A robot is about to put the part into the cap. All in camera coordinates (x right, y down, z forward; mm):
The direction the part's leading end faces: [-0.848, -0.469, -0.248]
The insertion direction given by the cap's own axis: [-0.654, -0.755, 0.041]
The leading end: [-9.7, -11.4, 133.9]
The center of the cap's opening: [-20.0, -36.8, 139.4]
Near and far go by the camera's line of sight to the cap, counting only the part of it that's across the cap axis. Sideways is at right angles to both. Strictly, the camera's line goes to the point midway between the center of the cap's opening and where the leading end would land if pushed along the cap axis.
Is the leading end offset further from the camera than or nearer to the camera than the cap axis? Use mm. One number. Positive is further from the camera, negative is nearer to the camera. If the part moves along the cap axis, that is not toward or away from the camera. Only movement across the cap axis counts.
-5

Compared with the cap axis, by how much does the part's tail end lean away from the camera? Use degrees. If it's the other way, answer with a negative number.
18

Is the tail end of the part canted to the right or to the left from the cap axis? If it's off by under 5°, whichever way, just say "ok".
right

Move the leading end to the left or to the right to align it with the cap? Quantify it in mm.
right, 9 mm
